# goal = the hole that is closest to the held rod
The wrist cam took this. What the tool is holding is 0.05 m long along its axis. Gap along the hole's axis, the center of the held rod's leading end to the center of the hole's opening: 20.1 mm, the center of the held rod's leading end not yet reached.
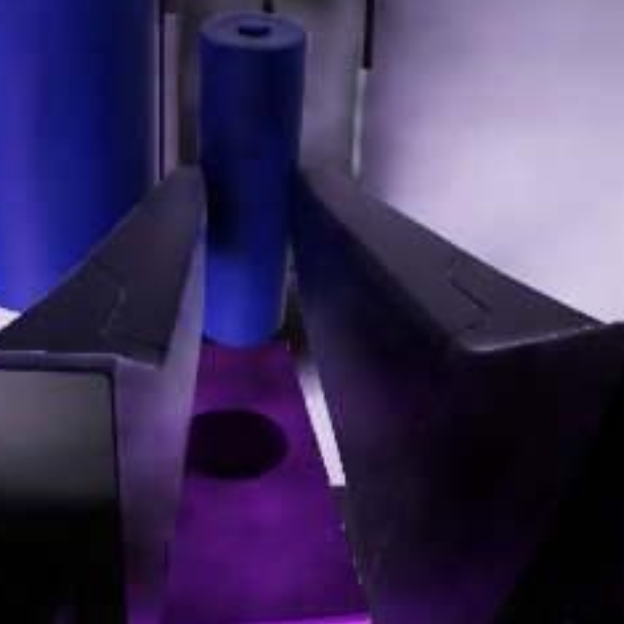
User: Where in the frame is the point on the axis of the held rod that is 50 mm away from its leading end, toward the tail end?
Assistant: (254, 26)
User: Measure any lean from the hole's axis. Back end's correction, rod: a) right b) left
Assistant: b
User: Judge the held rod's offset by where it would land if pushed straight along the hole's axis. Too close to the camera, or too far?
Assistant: Too far.
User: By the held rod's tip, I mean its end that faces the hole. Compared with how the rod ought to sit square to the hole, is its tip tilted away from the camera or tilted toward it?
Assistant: Away from the camera
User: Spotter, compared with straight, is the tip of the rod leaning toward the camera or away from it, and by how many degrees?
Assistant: Away from the camera, 12°
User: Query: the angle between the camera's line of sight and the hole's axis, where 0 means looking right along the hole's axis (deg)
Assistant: 51°
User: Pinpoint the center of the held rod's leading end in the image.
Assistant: (238, 318)
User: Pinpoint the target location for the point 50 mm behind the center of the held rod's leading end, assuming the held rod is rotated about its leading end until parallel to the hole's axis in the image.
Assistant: (244, 7)
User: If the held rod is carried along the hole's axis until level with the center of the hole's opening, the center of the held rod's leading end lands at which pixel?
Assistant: (233, 415)
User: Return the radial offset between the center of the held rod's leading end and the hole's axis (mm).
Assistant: 7.5 mm
